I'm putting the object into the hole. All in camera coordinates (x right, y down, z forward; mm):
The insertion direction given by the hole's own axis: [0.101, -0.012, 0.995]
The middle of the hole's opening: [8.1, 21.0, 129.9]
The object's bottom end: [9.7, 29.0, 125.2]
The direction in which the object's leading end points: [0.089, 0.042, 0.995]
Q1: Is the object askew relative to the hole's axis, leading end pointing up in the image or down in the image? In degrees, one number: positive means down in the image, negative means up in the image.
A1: 3
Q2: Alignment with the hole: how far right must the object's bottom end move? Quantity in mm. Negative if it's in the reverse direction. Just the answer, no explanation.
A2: -2.1
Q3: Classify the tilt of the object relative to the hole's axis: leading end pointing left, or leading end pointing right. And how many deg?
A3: left, 1°
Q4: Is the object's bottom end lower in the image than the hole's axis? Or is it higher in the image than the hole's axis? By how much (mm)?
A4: lower, 7.9 mm
